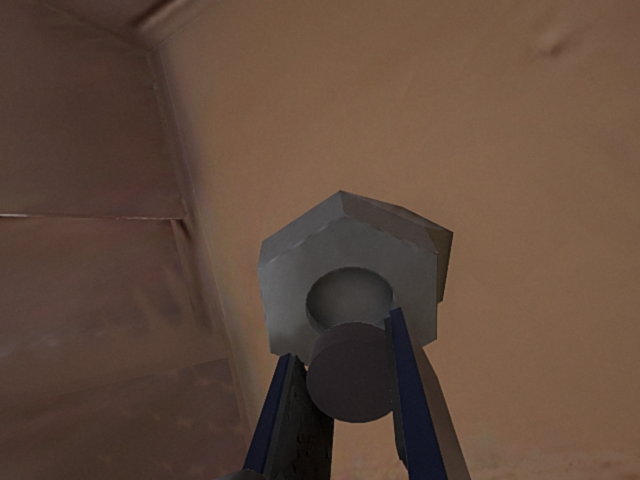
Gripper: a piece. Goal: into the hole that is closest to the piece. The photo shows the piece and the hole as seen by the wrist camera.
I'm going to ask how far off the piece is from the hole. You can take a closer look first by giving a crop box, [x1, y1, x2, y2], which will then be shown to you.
[200, 170, 450, 420]
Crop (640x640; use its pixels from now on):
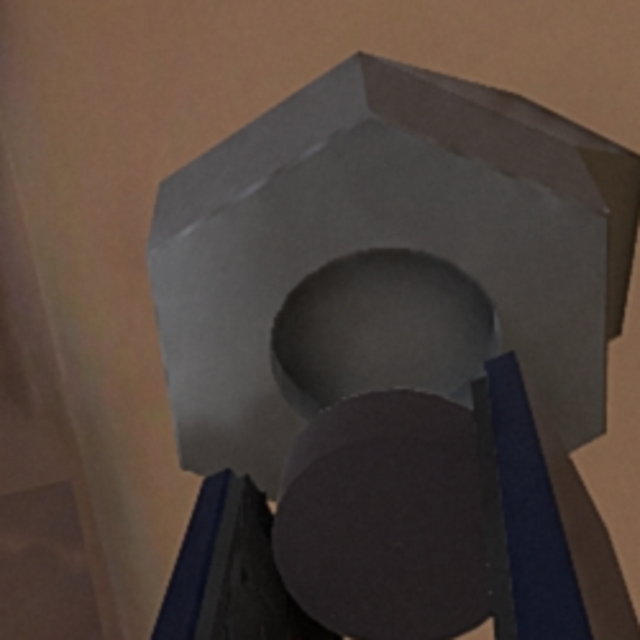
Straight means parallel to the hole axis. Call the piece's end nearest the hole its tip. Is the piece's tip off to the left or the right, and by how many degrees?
The right, 5°
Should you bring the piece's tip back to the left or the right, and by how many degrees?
The left, 5°
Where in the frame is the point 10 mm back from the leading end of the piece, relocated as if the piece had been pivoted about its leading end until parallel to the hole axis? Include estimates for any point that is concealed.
[406, 549]
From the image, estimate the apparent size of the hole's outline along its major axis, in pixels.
234
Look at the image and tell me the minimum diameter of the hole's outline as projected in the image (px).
195
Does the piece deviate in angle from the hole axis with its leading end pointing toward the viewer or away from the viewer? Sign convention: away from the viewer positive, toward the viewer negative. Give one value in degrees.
5
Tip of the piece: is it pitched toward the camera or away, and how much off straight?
Away, 5°
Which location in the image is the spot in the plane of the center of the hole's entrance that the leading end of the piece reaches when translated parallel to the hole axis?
[380, 350]
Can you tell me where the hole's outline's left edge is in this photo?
[269, 364]
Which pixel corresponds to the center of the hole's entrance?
[385, 350]
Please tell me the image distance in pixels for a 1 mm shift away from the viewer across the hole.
6.1
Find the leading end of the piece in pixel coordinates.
[398, 490]
